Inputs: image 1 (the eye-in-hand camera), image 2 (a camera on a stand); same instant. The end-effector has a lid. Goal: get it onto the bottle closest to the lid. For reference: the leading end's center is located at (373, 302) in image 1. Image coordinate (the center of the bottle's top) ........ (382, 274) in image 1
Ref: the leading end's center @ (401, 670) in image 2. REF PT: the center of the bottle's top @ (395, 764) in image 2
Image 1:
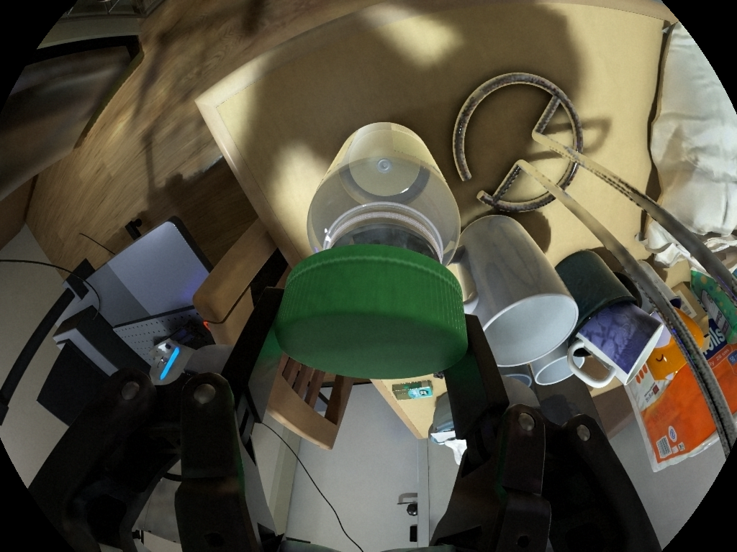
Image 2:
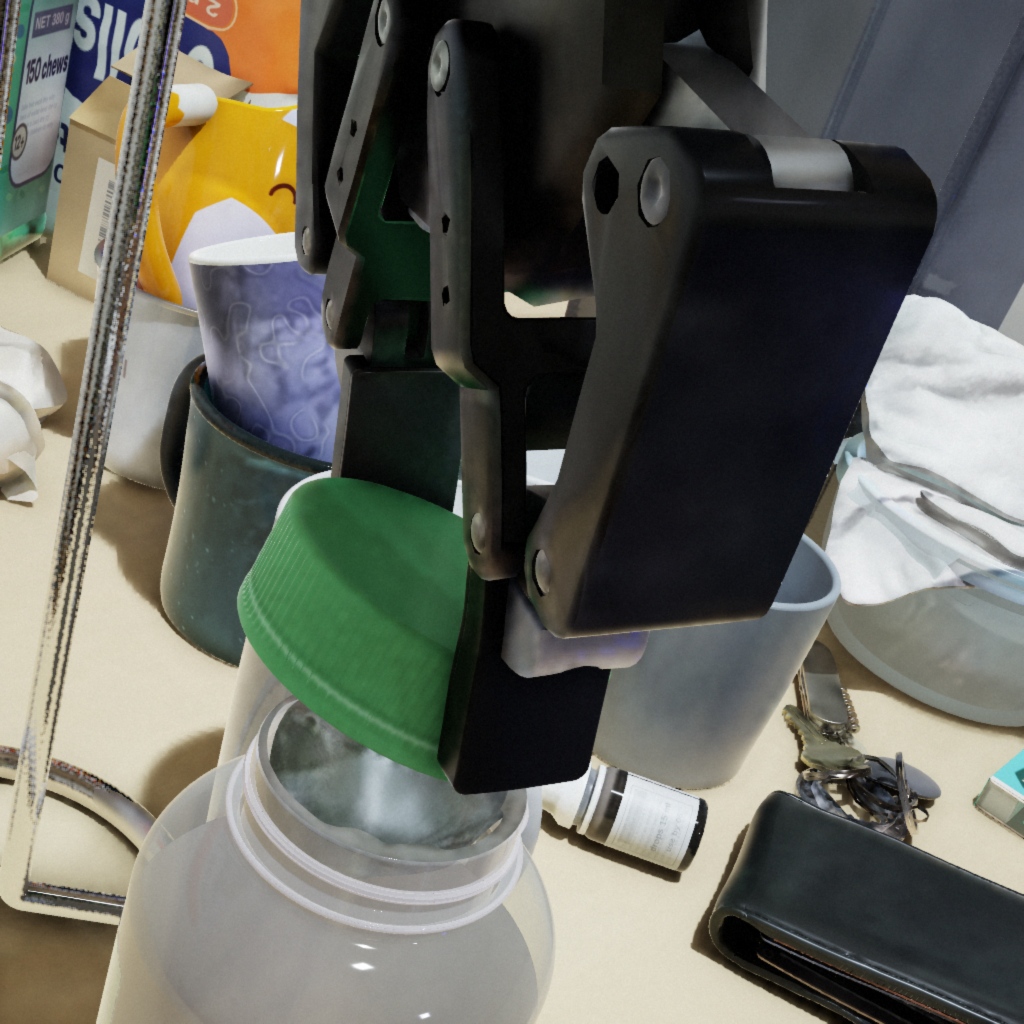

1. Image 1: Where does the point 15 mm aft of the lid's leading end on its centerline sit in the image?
(370, 344)

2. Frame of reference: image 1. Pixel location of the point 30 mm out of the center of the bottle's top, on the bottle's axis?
(381, 332)

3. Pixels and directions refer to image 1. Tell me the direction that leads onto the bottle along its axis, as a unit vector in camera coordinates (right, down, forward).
[0.05, -0.64, 0.76]

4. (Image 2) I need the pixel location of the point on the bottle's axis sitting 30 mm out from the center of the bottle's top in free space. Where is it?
(440, 623)

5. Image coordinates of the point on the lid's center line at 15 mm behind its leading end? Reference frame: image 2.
(445, 596)

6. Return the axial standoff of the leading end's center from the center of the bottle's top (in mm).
23.3 mm

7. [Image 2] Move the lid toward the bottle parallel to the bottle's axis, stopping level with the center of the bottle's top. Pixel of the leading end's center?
(366, 780)

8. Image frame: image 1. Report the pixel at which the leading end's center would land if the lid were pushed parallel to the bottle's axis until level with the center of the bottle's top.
(375, 260)

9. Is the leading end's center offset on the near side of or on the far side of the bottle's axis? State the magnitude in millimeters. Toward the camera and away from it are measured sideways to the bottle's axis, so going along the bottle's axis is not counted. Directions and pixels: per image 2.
near side, 6.6 mm

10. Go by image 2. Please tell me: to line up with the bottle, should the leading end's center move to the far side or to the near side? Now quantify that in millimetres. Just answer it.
far side, 6.6 mm

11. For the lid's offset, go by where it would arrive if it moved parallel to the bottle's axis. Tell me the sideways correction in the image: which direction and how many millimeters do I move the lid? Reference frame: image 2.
Right, 3.8 mm

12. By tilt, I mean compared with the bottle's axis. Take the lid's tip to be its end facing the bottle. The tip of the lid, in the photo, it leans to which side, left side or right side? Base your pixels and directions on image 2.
left

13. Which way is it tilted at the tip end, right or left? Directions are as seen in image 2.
left

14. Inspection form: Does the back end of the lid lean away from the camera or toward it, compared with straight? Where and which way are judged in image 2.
The back end leans 8° away from the camera.

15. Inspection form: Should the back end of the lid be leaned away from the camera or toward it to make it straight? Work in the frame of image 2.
The back end should be leaned 8° toward the camera.
